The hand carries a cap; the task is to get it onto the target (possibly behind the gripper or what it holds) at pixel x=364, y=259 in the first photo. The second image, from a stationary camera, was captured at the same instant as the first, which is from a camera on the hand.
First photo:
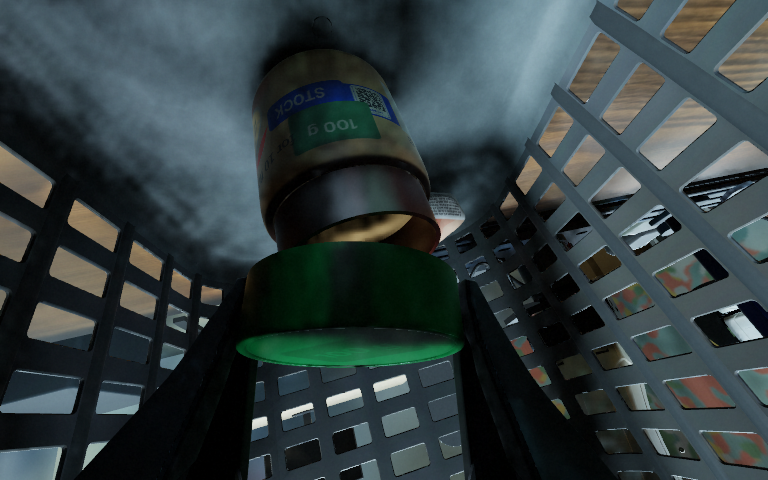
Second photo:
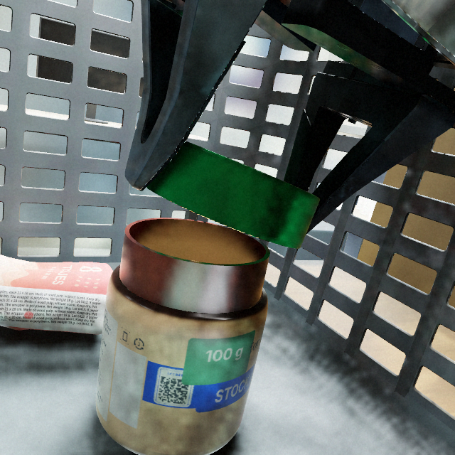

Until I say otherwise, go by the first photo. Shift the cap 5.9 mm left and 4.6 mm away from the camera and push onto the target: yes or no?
No. That move goes the wrong way. Tilt the cap's tail end 14 degrees right, pivoting on its leading end. Move the cap 5.9 mm right and 4.6 mm away from the camera. Then slide it straight on.

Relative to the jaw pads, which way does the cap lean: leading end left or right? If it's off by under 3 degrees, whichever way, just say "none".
none
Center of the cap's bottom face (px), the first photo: (354, 289)
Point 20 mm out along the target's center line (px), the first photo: (378, 311)
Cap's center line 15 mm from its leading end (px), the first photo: (354, 334)
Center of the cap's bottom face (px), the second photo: (221, 214)
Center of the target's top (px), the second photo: (198, 238)
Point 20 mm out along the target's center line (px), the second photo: (207, 190)
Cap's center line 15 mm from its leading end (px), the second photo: (236, 179)
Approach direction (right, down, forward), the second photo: [-0.18, 0.95, 0.25]
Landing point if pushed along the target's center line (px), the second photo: (216, 242)
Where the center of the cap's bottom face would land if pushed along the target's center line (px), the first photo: (347, 258)

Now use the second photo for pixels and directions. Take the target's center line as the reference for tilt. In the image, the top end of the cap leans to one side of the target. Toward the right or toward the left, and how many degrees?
Toward the right, 12°

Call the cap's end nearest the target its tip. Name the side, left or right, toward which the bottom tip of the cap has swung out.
left
